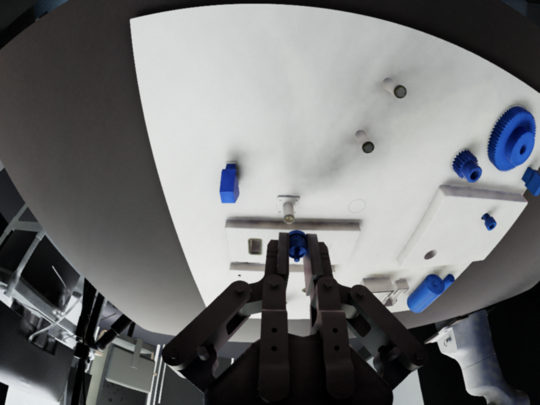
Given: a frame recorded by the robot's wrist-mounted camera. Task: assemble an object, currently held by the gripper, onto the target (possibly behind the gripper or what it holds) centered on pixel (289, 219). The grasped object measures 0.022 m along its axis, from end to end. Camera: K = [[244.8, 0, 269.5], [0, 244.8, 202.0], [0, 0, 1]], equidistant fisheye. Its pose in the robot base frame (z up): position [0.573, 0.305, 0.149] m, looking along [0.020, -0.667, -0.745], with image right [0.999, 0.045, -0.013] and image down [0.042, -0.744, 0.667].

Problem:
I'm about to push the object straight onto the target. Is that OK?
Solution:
Not yet. Tilt the object's back end 6 degrees away from the camera, pivoting on its leading end. Move the object 4.3 mm left and 3.2 mm towards the camera. Then slide it straight on.

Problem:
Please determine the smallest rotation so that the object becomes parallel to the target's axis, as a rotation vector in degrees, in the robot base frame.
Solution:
[5, 2, 0]

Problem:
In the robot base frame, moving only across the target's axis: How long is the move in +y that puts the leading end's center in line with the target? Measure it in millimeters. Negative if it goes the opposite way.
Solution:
+2.5

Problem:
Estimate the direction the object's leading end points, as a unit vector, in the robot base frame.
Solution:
[0.04, -0.09, -0.99]

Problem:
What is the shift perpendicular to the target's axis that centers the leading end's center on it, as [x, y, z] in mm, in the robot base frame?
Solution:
[-4.7, 2.5, 0.0]

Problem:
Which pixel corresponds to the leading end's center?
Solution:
x=296, y=236

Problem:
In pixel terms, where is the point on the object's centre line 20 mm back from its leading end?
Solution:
x=297, y=258

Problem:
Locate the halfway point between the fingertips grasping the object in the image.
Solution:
x=296, y=249

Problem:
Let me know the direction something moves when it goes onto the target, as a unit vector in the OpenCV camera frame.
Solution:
[0.01, -0.67, 0.75]

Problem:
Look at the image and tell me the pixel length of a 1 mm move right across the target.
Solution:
1.4

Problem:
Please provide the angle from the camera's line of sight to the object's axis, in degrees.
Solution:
44 degrees

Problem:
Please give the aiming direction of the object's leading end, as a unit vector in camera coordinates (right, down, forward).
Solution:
[0.05, -0.59, 0.81]

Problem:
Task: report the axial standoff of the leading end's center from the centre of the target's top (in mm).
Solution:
14.0 mm

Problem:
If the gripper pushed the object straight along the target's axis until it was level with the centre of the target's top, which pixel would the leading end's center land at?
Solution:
x=295, y=222

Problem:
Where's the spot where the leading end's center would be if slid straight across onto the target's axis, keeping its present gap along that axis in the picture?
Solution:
x=290, y=234
